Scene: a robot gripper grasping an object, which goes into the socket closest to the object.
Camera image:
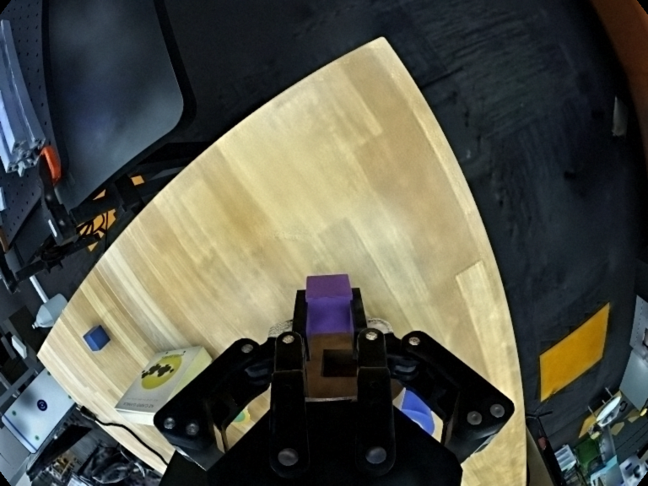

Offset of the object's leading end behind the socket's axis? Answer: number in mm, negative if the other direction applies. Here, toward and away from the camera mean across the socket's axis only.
2.0

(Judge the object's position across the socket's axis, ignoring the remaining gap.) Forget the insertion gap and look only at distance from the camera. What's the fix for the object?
Move it toward the camera.

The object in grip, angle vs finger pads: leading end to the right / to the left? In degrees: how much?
0 deg

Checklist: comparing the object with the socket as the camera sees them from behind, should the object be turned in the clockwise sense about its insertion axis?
Yes

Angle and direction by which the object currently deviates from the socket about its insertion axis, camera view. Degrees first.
5° counterclockwise

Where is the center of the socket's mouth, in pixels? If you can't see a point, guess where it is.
[341, 362]

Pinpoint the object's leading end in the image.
[330, 320]

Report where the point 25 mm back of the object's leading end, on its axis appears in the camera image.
[328, 285]

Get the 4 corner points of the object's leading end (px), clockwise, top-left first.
[309, 309], [348, 307], [352, 331], [309, 334]

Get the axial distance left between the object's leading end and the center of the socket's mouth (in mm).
35.8 mm

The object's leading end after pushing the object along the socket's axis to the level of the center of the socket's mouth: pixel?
[331, 360]

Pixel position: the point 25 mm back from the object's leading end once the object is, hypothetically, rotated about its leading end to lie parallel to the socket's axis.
[328, 285]
